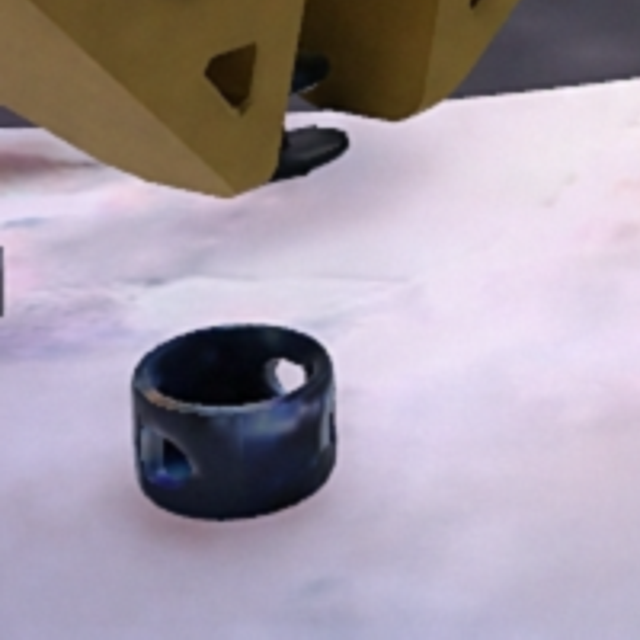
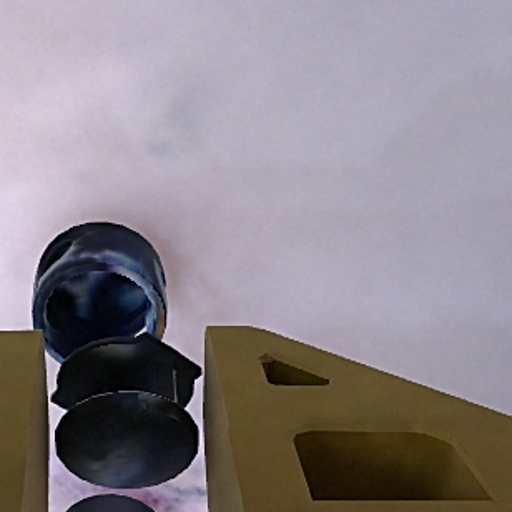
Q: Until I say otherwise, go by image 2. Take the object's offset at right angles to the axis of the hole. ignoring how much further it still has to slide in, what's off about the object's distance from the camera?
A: it's too close
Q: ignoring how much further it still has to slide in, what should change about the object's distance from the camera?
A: make it farther
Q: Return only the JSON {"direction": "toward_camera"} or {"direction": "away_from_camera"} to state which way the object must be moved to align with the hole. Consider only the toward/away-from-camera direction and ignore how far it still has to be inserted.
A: {"direction": "away_from_camera"}
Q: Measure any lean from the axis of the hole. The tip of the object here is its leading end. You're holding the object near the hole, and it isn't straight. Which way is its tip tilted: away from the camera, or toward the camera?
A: toward
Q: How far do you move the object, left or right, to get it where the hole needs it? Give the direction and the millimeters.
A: 3 mm left
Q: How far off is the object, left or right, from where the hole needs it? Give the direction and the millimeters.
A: 3 mm right
